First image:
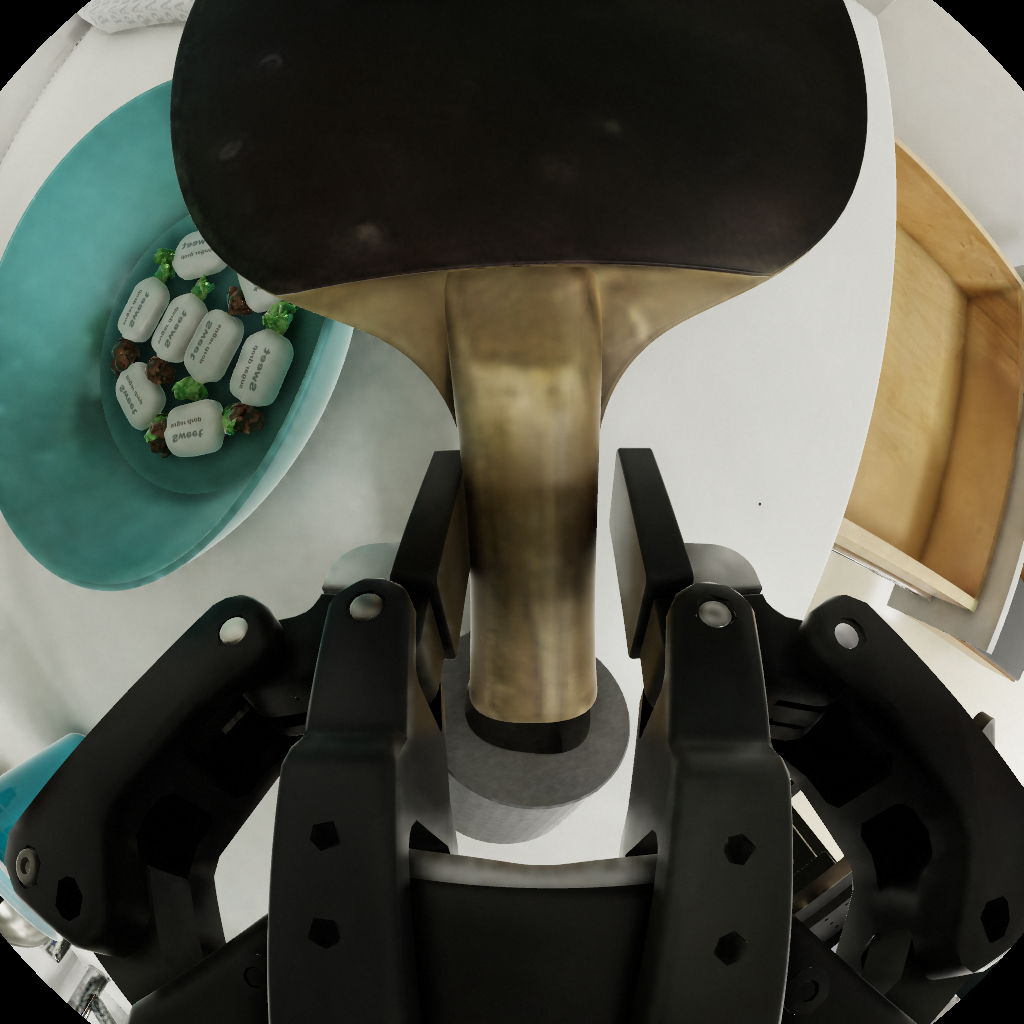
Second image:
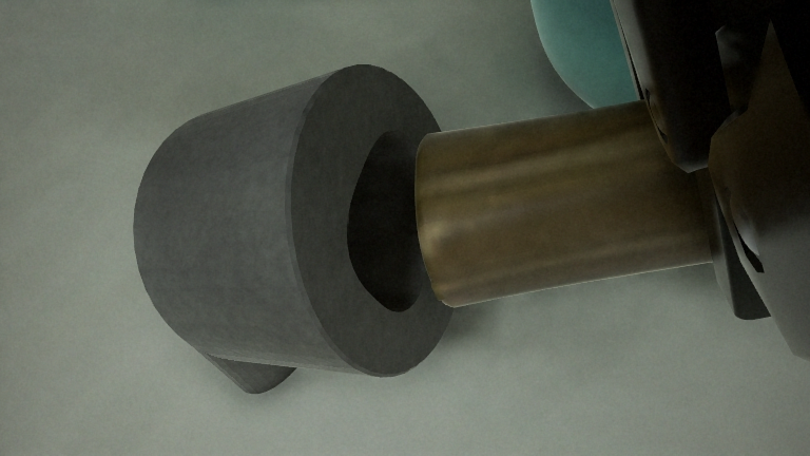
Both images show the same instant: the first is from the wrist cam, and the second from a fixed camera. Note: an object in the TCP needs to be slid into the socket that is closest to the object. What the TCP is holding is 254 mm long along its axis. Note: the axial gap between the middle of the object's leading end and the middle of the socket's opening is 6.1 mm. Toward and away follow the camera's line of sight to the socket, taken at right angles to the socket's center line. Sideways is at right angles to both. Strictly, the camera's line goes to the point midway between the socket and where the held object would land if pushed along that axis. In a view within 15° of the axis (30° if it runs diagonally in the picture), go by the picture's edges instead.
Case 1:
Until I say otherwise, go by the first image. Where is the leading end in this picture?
x=533, y=689
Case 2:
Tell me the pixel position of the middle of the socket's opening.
x=529, y=705
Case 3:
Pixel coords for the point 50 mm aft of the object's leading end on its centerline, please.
x=530, y=520
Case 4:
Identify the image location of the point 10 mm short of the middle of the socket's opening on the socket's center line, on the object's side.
x=538, y=687
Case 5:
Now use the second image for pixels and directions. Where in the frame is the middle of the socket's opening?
x=400, y=219
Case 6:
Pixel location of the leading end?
x=431, y=220
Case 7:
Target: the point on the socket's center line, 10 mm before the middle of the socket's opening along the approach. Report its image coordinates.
x=445, y=214
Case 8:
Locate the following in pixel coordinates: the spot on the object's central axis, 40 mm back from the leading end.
x=653, y=180
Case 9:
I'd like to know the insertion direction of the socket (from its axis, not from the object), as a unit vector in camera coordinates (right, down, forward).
[-0.85, 0.07, 0.53]
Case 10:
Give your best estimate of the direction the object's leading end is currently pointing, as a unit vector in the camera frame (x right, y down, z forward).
[-0.95, 0.17, 0.25]
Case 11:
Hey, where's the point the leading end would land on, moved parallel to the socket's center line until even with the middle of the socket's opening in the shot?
x=405, y=222
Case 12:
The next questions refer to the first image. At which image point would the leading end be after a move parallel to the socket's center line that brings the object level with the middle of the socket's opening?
x=528, y=700
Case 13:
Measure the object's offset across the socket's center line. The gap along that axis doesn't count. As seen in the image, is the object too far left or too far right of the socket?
Too far left
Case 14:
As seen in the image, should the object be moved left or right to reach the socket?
Right
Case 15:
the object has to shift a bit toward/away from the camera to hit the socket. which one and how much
toward, 1.5 mm
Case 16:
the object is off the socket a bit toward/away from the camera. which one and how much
away, 1.5 mm
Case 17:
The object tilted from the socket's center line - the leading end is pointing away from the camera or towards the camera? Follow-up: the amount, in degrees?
Towards, 5 degrees
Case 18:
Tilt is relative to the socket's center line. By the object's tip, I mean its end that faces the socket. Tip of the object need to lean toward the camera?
No
